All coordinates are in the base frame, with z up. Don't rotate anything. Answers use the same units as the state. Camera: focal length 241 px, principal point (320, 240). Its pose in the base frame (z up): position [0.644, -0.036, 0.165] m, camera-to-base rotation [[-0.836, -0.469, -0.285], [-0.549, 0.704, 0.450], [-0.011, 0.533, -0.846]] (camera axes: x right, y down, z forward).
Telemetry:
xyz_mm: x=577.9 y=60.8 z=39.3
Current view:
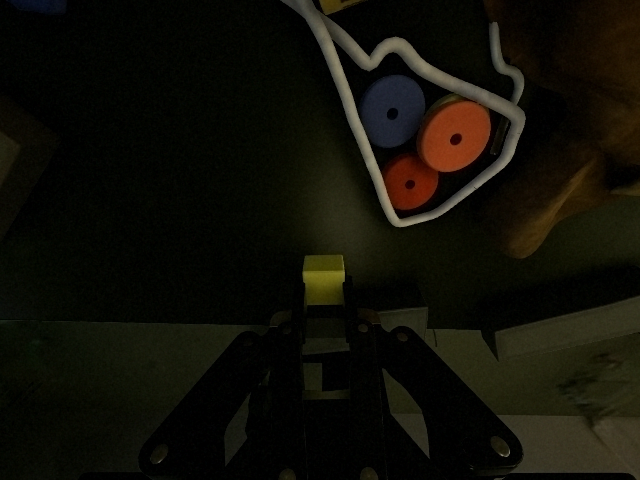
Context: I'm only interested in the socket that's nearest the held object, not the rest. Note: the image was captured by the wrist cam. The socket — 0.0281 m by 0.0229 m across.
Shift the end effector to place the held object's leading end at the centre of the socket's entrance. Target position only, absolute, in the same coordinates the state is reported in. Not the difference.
x=576.2 y=67.8 z=31.4
